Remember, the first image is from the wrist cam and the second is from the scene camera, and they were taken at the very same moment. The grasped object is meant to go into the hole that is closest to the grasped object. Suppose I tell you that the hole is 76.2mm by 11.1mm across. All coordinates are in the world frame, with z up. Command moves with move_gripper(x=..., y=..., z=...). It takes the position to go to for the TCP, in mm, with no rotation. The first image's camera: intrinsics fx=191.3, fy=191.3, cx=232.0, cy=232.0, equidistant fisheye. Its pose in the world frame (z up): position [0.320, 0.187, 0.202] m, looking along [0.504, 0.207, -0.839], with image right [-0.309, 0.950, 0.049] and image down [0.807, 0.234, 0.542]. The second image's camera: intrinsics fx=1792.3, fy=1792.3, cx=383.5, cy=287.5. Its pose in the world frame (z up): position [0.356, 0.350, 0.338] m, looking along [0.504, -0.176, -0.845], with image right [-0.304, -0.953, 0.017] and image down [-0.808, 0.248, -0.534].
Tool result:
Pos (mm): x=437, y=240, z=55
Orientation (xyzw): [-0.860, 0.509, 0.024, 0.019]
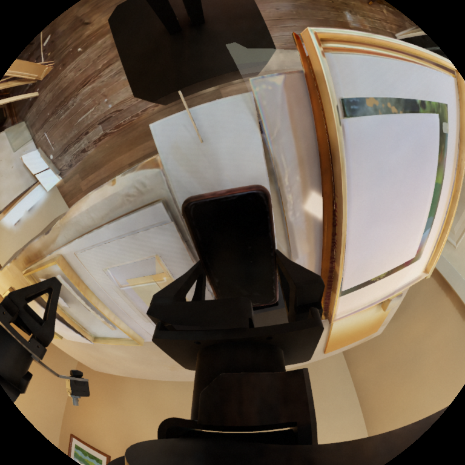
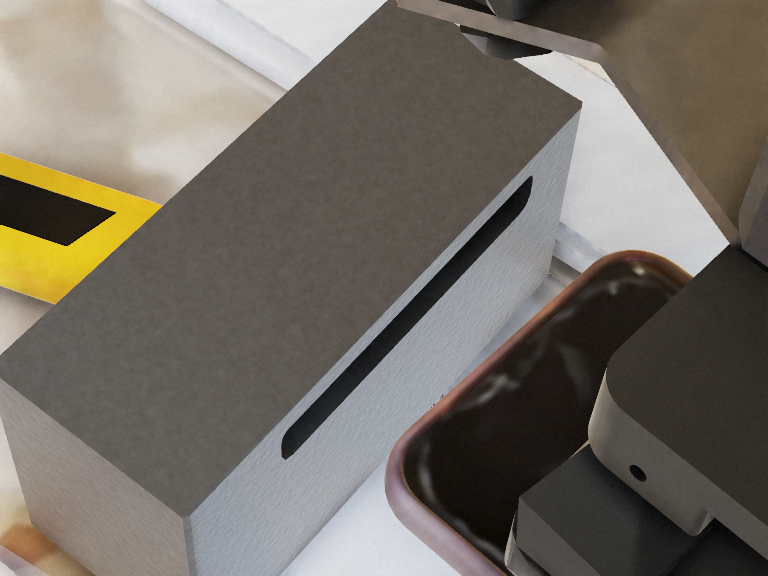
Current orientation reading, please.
[-0.860, 0.509, 0.024, 0.019]

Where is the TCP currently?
x=437, y=240, z=55

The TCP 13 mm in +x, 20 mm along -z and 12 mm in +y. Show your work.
Now at x=437, y=240, z=55
Move by x=13, y=12, z=-20
x: 437 + 13 = 450
y: 240 + 12 = 252
z: 55 - 20 = 35
Answer: move_gripper(x=450, y=252, z=35)
